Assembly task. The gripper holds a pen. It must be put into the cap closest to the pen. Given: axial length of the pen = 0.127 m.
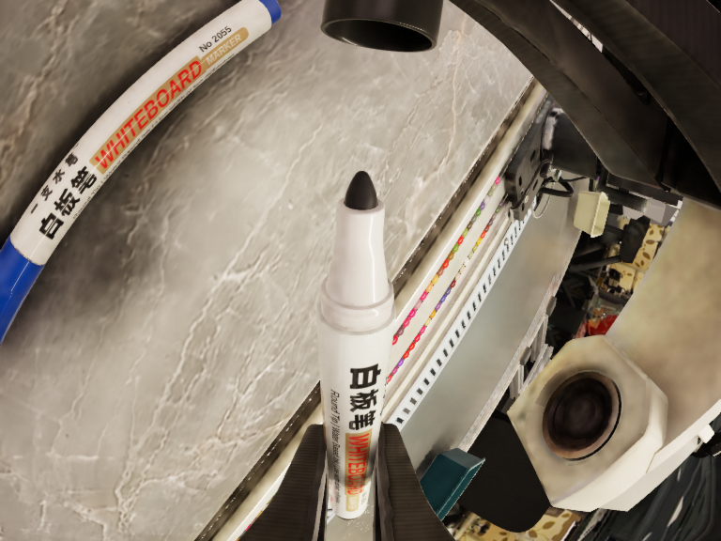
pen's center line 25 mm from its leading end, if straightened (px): x=339, y=329
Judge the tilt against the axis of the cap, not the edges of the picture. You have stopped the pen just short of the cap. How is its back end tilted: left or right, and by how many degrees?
Right, 6°
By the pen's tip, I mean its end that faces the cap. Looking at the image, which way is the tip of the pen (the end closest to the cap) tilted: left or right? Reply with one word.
left
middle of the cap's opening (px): x=378, y=37
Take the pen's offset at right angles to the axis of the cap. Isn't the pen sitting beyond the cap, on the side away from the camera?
Yes
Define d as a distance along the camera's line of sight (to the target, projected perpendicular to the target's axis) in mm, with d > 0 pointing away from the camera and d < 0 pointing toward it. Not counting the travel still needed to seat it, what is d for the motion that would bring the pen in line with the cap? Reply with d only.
-5
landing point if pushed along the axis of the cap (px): x=381, y=46
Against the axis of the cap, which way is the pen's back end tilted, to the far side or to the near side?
far side
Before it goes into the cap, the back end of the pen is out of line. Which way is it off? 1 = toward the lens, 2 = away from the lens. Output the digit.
2
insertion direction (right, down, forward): [0.15, -0.91, -0.38]
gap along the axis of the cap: 17 mm
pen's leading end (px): x=362, y=170
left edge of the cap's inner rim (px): x=327, y=30
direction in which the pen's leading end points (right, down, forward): [0.04, -0.83, -0.55]
